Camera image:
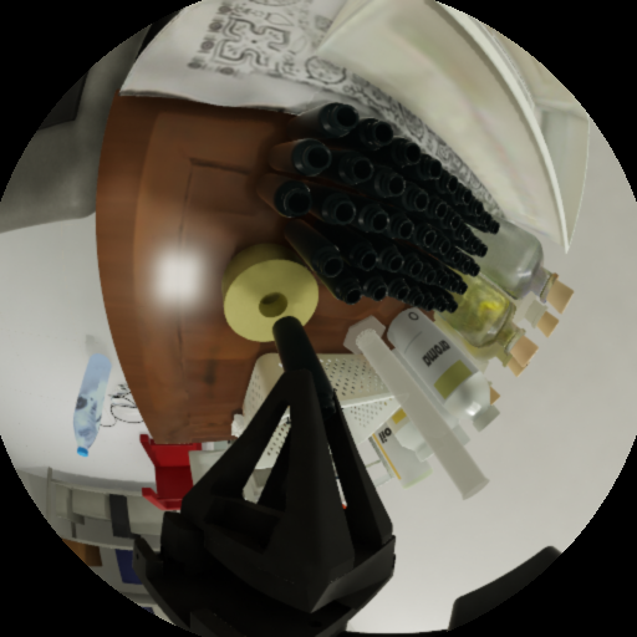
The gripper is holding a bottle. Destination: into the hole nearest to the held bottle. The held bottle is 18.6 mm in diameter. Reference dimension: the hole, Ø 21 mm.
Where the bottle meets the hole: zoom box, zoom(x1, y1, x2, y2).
zoom(200, 270, 330, 400)
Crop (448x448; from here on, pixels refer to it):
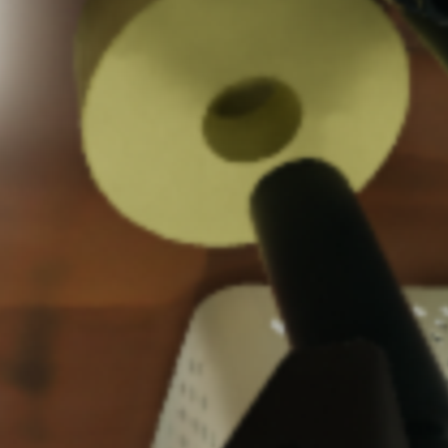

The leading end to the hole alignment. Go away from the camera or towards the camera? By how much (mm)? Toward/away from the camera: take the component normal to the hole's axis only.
away, 0.2 mm

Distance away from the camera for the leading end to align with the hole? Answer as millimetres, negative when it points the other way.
+0.2

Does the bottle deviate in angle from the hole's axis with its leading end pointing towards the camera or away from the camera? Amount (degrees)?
away, 5.8 degrees

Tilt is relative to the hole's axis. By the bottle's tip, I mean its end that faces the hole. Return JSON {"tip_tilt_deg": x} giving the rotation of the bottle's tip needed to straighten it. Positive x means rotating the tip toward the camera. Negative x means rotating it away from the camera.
{"tip_tilt_deg": 5.8}

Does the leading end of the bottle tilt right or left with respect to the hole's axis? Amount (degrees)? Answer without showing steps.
right, 2.0 degrees

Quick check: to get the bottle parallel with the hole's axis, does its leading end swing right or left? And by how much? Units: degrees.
left, 2.0 degrees
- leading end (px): (299, 200)
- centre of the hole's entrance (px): (253, 121)
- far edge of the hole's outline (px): (269, 158)
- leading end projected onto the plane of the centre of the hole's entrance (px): (261, 117)
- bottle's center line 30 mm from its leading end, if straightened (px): (356, 323)
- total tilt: 6.1 degrees
